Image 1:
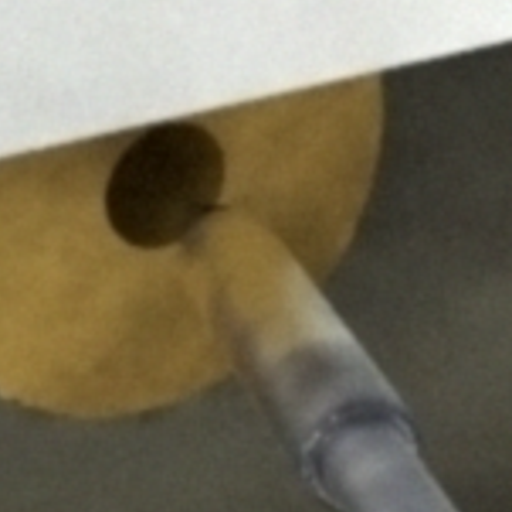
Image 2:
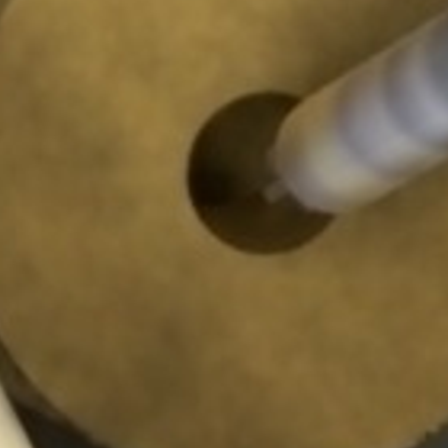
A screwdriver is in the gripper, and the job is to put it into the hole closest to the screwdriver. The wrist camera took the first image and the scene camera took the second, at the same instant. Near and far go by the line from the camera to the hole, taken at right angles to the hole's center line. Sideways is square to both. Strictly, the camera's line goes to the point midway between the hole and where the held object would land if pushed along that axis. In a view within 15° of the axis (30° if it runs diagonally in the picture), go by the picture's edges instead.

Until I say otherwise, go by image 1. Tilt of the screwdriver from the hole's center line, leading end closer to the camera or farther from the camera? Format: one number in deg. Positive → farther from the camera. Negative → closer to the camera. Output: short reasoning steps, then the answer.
If it were straight, the screwdriver would be seen about 42° from end-on
It's seen about 21° from end-on
Its rear end leans 42 - 21 = 21° closer to the camera, so its leading end points farther from the camera
Answer: 21
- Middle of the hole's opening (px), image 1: (166, 186)
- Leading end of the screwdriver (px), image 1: (199, 215)
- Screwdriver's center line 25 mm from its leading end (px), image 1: (256, 298)
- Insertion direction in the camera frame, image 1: [-0.60, -0.52, 0.61]
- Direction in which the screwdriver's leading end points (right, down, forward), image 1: [-0.31, -0.41, 0.86]
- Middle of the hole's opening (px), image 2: (267, 173)
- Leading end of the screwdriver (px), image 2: (275, 188)
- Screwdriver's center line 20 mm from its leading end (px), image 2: (359, 139)
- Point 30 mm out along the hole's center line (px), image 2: (331, 228)
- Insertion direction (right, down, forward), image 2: [-0.17, -0.14, 0.97]
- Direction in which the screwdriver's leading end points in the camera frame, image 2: [-0.34, 0.20, 0.92]
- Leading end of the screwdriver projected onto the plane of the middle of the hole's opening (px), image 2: (263, 177)
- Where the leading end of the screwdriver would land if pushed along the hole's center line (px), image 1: (168, 188)
